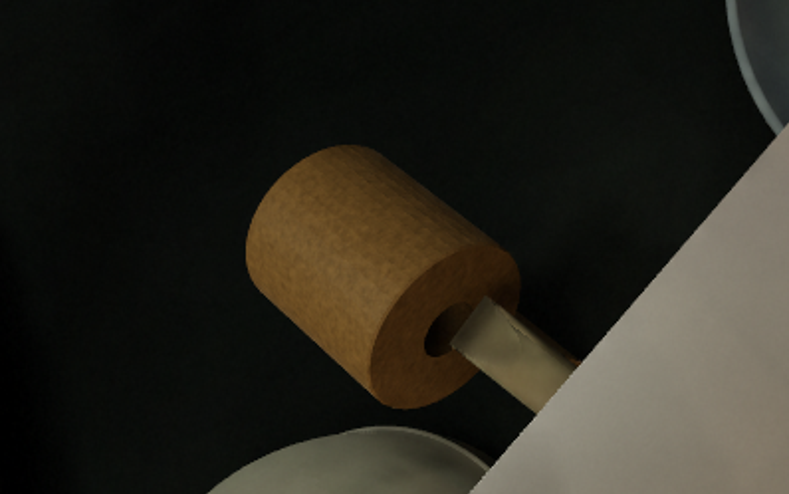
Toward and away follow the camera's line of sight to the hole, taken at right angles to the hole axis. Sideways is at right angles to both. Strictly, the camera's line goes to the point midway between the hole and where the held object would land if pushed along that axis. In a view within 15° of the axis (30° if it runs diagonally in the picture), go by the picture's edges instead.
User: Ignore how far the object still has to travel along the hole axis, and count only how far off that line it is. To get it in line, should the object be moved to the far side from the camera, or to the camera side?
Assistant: To the camera side, 2.4 mm.
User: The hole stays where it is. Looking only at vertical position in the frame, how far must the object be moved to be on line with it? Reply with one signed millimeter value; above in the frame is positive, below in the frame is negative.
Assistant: -4.3 mm
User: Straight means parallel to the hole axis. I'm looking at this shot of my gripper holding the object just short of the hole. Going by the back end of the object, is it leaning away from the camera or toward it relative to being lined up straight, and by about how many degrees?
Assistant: Toward the camera, 14°
